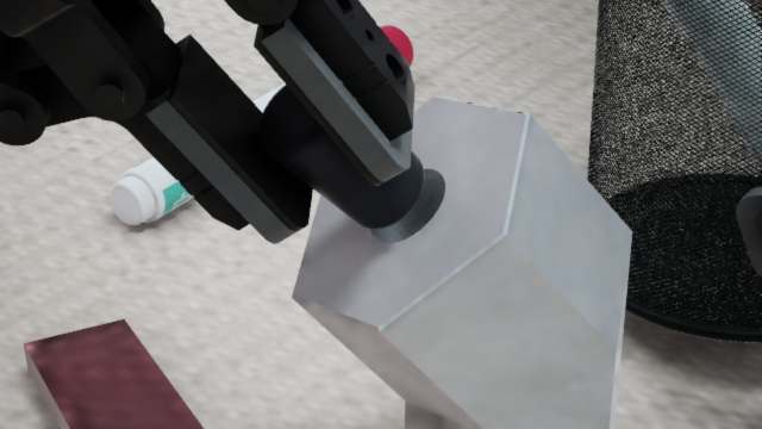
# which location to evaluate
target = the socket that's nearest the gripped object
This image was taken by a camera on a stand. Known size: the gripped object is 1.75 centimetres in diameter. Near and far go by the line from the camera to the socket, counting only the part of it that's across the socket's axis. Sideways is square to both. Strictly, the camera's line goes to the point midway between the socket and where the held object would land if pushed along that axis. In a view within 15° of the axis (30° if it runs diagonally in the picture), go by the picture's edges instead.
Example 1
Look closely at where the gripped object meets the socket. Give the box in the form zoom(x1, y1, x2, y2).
zoom(200, 0, 520, 320)
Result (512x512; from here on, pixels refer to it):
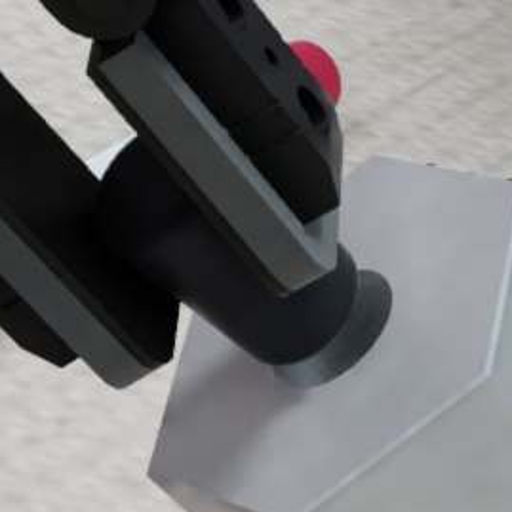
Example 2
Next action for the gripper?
Swing the gripped object's tail end 5° right and 8° away from the camera, pivoting on its leading end. Then guide it straight in.
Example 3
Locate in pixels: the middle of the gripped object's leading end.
(306, 307)
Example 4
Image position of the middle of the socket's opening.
(331, 328)
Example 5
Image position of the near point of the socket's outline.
(361, 359)
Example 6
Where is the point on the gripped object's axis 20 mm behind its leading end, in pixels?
(207, 229)
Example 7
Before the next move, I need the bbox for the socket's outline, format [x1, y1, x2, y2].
[271, 269, 391, 388]
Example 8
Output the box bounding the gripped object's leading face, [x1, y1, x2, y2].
[249, 245, 364, 370]
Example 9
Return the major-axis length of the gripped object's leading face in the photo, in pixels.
141
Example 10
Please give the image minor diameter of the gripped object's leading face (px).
93
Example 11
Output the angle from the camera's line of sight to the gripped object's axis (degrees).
48
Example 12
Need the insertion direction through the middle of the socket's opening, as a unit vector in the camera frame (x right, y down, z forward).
[0.59, 0.59, 0.56]
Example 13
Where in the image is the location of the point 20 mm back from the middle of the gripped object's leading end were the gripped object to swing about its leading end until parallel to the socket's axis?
(207, 207)
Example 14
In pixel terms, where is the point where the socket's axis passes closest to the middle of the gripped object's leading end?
(308, 305)
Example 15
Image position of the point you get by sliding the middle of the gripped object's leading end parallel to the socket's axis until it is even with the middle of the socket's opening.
(329, 330)
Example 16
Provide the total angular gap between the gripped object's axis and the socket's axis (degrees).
10
